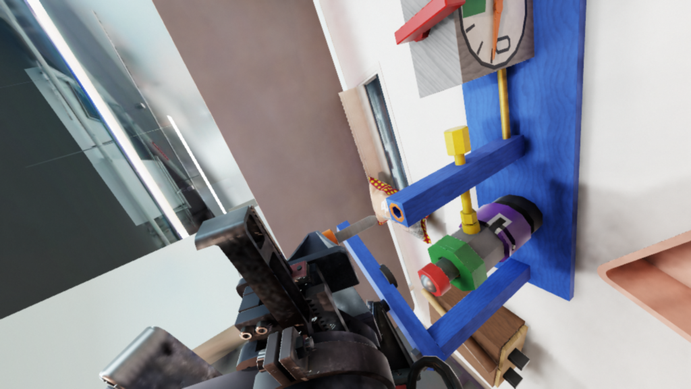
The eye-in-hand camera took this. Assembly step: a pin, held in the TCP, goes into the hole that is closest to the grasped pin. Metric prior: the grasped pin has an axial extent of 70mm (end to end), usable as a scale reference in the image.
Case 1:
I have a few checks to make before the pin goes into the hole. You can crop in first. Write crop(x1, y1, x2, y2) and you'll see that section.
crop(310, 180, 410, 280)
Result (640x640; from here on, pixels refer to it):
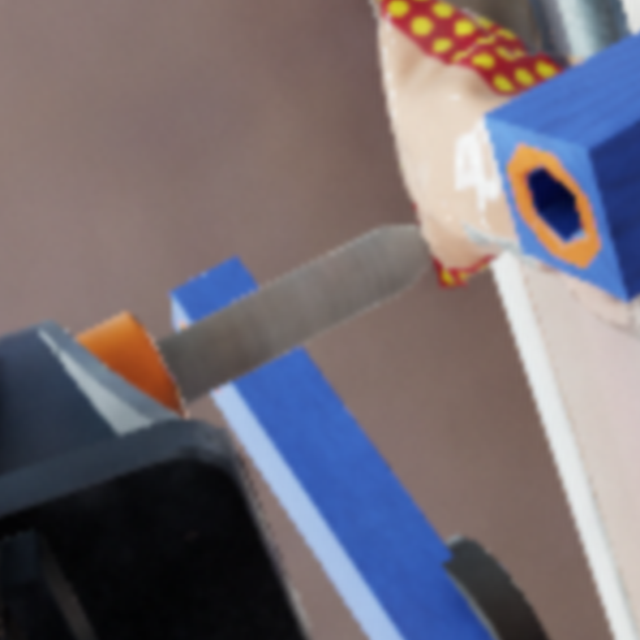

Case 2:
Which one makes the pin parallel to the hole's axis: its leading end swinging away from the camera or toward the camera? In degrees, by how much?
2 degrees away

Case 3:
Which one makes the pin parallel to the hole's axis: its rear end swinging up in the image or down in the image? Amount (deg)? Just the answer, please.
2 degrees down

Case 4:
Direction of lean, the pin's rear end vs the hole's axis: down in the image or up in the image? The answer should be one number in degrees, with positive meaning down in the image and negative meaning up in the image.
-2
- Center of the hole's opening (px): (551, 205)
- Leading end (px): (421, 244)
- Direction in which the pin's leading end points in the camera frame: [0.88, -0.40, 0.27]
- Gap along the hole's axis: 21.1 mm
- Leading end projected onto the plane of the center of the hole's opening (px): (529, 182)
